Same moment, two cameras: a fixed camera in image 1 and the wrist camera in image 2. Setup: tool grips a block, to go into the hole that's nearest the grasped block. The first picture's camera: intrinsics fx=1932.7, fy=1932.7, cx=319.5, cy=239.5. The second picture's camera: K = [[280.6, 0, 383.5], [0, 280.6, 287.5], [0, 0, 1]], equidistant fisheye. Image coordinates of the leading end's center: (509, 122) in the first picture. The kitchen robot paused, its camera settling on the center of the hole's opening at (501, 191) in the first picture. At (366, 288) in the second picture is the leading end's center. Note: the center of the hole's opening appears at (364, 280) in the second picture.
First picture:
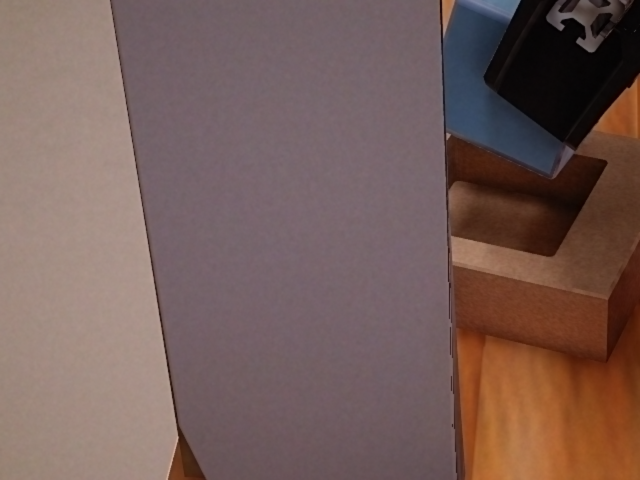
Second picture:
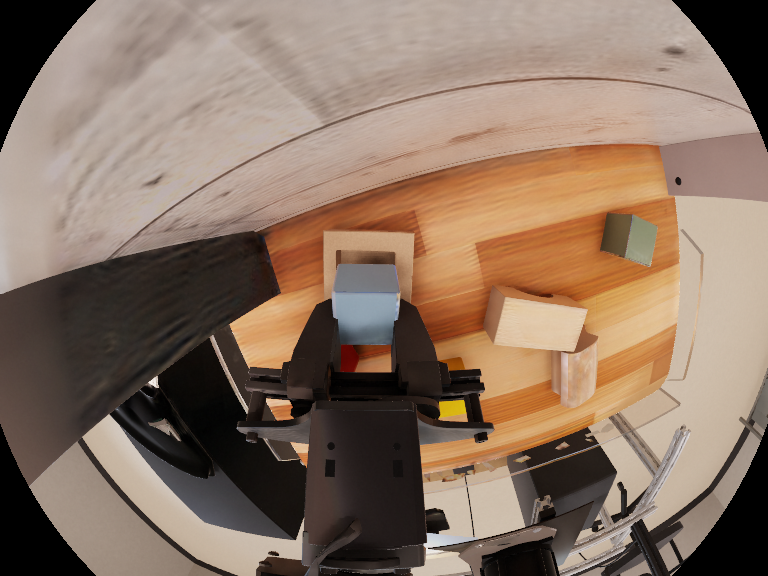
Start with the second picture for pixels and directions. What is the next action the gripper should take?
Swing the block's rear end 8 deg left and 15 deg up in the image, pivoting on its leading end. Shift the block 3.2 mm left. Then push it straight in.
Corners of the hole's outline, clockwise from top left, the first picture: (454, 130), (609, 160), (553, 258), (389, 222)
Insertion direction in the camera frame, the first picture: [0.07, 0.79, 0.60]
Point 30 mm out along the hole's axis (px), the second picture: (355, 294)
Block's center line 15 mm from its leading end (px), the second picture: (366, 303)
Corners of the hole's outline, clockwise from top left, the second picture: (335, 249), (395, 251), (393, 309), (336, 306)
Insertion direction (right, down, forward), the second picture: [0.09, -0.26, 0.96]
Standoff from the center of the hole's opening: 15.0 mm
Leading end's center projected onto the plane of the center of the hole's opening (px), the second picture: (370, 281)
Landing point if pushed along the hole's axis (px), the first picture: (510, 183)
